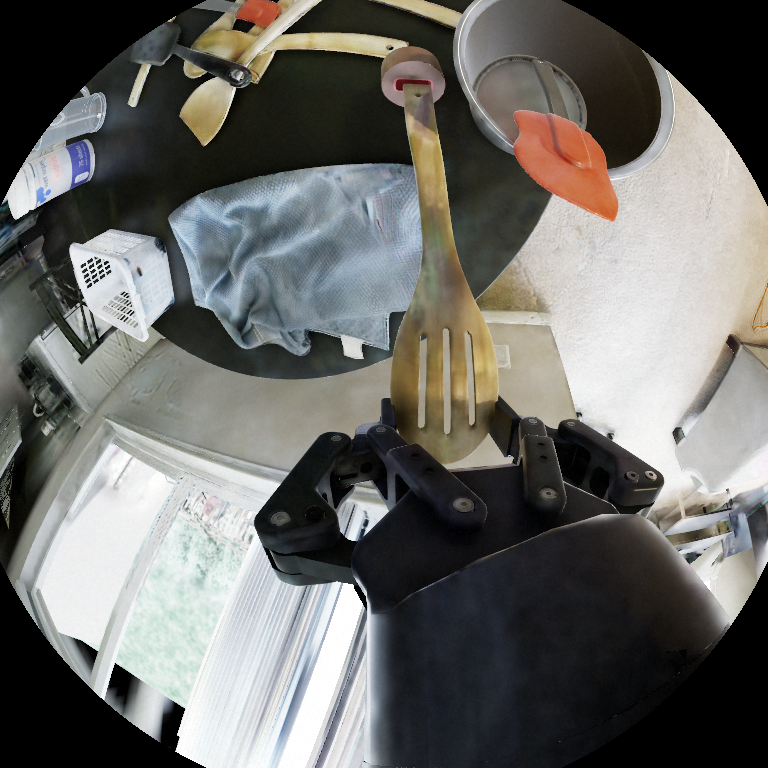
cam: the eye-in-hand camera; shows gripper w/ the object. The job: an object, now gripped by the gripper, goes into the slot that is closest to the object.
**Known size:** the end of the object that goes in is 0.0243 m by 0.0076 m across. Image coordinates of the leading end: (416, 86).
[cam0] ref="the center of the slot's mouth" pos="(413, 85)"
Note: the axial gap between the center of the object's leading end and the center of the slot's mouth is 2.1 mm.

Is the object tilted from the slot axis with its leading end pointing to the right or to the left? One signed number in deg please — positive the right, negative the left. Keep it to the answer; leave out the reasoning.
-0.3
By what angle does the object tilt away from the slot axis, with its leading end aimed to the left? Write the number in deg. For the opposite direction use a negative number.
0.3
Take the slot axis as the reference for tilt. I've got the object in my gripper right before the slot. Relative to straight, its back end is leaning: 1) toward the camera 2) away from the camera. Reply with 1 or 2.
2
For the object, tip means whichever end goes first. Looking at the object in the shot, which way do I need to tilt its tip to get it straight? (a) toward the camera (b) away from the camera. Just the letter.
b
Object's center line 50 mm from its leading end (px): (422, 117)
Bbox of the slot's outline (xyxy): [395, 79, 431, 91]
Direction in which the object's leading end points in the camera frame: [-0.02, -1.00, -0.01]
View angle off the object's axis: 32.2 degrees
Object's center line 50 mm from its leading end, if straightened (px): (421, 114)
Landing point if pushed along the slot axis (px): (416, 85)
